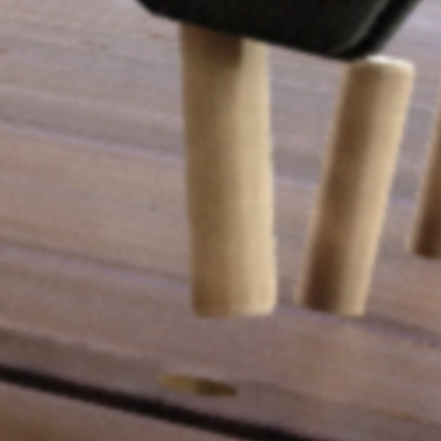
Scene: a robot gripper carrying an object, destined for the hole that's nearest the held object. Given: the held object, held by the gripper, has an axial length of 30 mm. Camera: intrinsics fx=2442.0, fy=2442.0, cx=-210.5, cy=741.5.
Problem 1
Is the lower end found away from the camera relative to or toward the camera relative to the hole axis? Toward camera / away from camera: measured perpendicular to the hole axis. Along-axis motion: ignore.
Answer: Away

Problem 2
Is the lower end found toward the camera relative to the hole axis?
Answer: No

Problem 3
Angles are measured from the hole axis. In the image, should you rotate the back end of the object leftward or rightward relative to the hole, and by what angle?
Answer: Rightward, 14°

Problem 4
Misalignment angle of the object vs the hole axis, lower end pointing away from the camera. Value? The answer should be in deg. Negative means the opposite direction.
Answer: -9

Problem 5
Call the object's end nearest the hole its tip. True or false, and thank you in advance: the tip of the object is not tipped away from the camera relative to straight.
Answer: True

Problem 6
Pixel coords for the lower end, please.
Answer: (234, 315)

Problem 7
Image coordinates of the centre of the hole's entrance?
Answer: (197, 385)

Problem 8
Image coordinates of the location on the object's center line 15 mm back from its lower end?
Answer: (224, 84)

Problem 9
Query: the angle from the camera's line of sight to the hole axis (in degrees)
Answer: 78 deg

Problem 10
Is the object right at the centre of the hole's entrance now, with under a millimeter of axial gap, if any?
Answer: No

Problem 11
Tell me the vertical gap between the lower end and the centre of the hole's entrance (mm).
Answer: 4.1 mm

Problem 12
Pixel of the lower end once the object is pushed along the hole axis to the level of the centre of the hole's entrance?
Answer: (222, 375)
